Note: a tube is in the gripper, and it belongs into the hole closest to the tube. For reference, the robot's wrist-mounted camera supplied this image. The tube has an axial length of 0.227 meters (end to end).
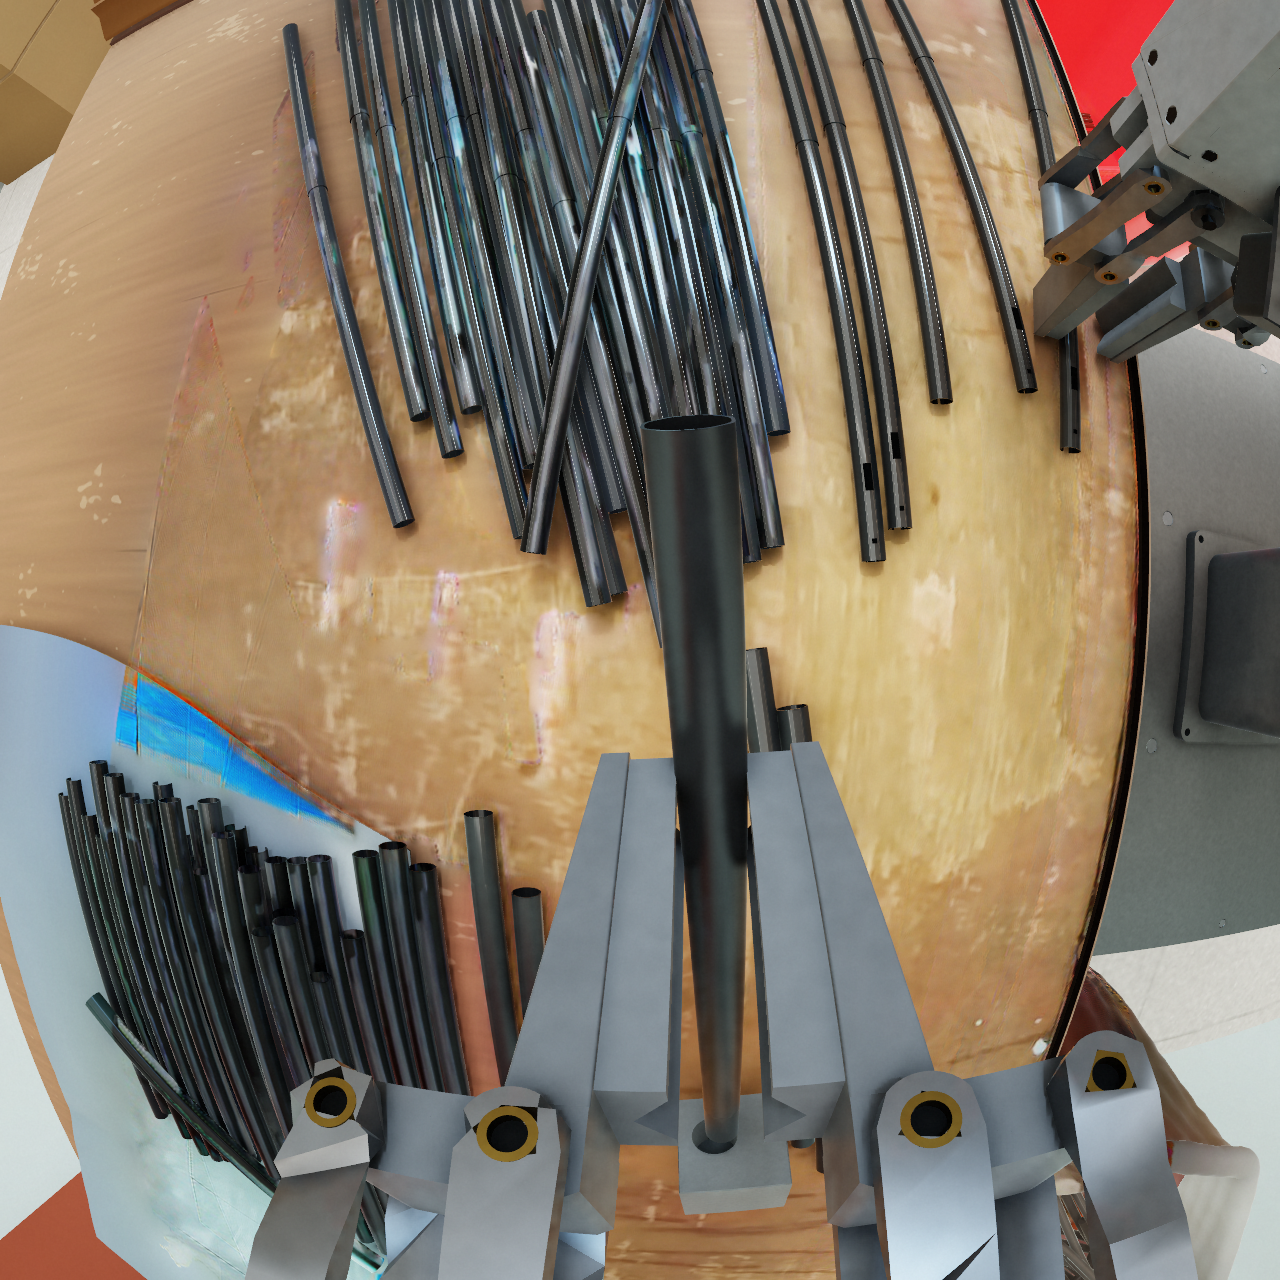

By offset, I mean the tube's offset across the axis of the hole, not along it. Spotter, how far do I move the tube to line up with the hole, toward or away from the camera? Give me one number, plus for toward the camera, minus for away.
-3.9 mm
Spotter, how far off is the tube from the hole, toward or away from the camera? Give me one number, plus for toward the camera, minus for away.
+3.9 mm
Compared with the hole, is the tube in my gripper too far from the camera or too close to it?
It's too close to the camera.
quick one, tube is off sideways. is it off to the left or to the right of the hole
to the right
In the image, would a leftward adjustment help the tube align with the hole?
Yes
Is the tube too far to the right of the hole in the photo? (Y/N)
Y
